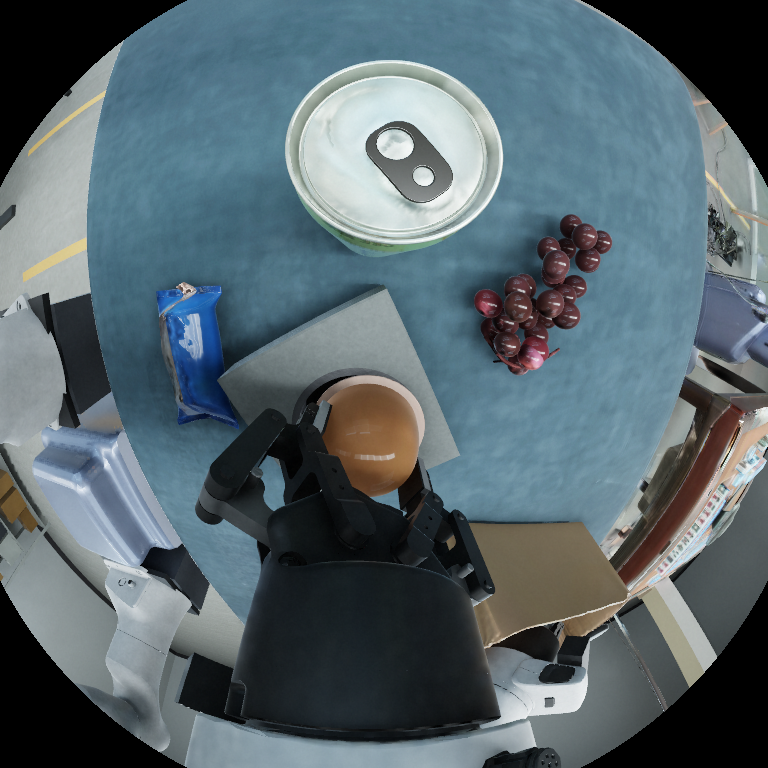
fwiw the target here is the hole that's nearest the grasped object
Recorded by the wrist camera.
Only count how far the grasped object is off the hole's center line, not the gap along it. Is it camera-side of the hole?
Yes.

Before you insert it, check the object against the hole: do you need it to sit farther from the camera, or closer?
Farther
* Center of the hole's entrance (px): [357, 430]
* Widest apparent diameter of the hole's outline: 116 px
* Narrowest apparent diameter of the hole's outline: 99 px
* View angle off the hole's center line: 33°
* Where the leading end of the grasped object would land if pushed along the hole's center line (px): [367, 425]

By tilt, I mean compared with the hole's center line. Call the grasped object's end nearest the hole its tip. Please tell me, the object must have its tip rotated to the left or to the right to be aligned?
To the left.

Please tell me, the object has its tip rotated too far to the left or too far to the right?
Too far to the right.
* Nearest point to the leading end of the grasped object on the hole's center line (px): [357, 432]
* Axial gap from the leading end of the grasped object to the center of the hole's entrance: 4 mm

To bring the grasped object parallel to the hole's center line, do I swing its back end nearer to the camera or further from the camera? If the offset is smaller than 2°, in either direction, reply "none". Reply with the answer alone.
Further

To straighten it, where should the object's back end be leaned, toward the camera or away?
It should be leaned away from the camera.
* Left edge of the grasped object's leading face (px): [311, 427]
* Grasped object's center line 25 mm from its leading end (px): [367, 447]
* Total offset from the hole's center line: 9 mm
